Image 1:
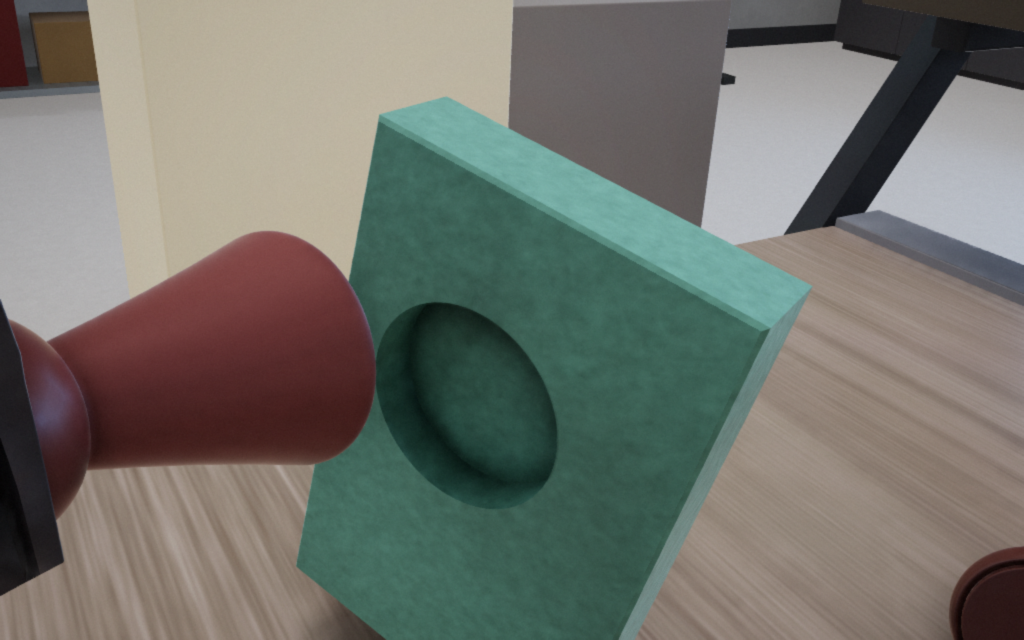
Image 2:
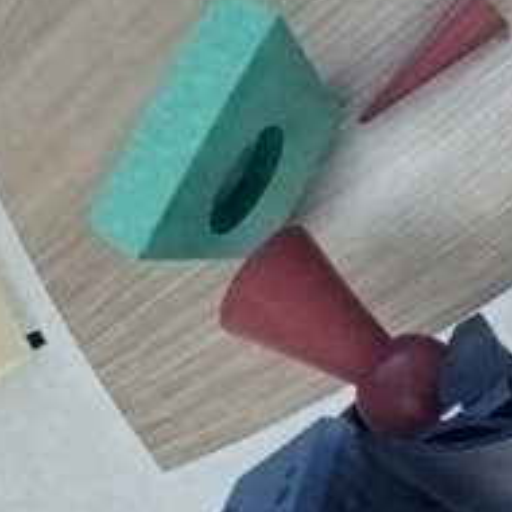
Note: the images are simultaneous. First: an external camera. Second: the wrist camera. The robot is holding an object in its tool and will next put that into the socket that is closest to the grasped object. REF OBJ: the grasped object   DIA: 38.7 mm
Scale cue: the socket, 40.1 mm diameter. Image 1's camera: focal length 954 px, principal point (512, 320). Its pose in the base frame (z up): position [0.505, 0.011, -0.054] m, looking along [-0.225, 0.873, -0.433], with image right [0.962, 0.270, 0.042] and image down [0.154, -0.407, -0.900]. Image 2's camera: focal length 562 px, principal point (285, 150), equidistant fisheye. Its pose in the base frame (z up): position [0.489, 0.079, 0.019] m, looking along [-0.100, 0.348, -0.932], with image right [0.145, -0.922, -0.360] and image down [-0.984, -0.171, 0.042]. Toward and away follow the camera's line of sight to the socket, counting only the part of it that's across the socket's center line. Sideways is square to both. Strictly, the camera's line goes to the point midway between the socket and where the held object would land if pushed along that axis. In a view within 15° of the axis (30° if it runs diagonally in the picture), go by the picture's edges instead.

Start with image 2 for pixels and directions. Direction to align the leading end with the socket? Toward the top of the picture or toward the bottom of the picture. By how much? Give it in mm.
22.9 mm up
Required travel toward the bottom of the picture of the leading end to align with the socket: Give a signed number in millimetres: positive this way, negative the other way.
-22.9
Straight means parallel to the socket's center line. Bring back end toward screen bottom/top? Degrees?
Toward screen top, 4°
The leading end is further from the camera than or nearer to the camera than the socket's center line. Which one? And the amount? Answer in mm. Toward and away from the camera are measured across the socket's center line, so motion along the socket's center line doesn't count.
7.5 mm nearer
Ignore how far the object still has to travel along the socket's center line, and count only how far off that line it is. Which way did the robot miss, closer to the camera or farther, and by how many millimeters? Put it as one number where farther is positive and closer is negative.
-7.5 mm
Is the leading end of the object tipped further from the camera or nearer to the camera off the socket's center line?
Further
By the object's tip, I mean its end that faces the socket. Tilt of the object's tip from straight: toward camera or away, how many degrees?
Away, 7°
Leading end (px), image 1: (293, 346)
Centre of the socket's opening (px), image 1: (461, 408)
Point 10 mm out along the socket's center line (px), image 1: (426, 432)
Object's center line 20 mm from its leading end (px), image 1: (192, 377)
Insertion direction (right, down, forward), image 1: [0.55, -0.34, 0.76]
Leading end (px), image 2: (260, 276)
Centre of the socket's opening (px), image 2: (248, 181)
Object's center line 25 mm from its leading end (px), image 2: (328, 326)
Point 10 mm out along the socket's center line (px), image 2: (274, 196)
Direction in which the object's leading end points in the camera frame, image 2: [-0.77, -0.48, 0.42]
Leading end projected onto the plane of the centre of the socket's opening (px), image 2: (203, 239)
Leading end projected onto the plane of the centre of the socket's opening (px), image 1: (379, 303)
